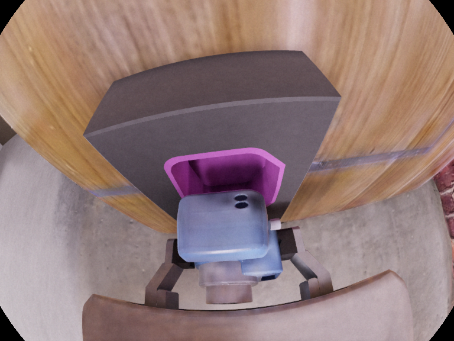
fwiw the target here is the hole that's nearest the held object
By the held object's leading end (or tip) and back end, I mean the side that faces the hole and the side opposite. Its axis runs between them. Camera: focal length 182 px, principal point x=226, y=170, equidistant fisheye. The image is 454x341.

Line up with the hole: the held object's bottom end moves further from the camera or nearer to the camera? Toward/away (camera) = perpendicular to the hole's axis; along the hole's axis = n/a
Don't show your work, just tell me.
Nearer
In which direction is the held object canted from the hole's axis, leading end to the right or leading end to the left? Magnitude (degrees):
1° right
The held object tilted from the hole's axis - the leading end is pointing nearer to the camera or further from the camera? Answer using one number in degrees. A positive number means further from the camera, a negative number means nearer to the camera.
12
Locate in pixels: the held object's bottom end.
x=232, y=226
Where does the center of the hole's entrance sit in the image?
x=230, y=196
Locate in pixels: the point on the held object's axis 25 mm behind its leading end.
x=234, y=262
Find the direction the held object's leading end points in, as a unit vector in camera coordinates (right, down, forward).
[-0.04, -0.72, 0.69]
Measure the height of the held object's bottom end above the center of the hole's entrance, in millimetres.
15
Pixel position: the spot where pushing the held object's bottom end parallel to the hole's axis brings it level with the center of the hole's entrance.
x=230, y=205
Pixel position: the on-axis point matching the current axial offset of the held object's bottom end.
x=232, y=219
